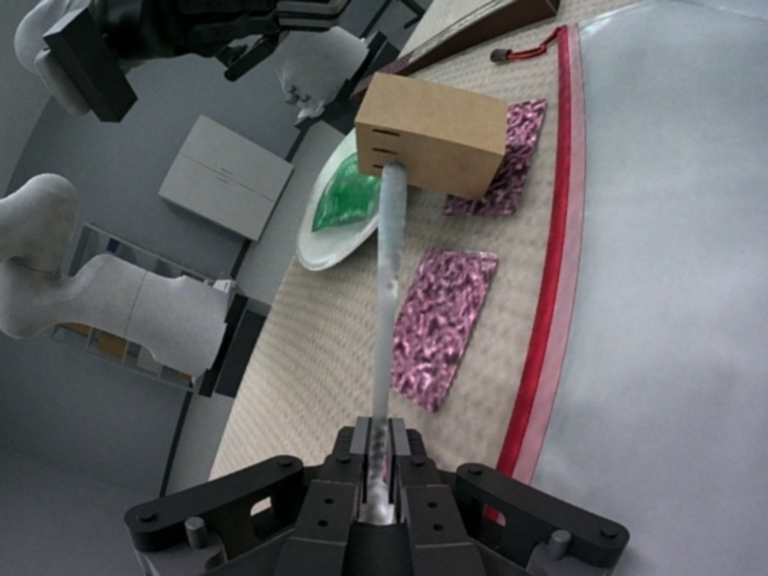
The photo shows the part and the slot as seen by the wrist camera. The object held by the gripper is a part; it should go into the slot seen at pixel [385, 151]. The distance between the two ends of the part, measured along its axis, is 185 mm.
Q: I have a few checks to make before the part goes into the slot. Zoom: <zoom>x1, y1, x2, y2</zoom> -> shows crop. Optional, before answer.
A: <zoom>310, 120, 440, 250</zoom>
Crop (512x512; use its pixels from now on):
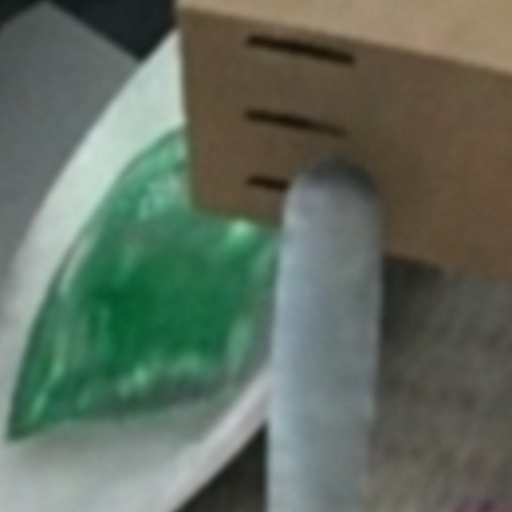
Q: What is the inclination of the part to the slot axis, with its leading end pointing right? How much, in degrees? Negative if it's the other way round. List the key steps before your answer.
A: Leading end at (336, 158)
30 mm back along its center line: (324, 359)
If it were straight, that would be at (282, 346)
The difference has a component of 44.9 px right
At about 8.18 px/mm, that's 44.9 / 8.18 = 5.5 mm
Its tail end leans asin(5.5 / 30) = 11° that way, so its leading end points left
Answer: -11
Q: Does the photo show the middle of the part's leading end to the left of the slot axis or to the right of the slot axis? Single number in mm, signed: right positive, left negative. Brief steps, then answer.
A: Leading end at (336, 158), slot at (295, 122)
Gap along the axis ≈ 4.2 mm
Pushed straight in, it lands at (343, 134)
Its miss has a component of 49.2 px right
Scale that way ≈ 7.52 px/mm
Offset = 49.2 / 7.52 = 6.5 mm
Answer: 6.5
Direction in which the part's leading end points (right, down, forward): [0.06, -0.97, 0.23]
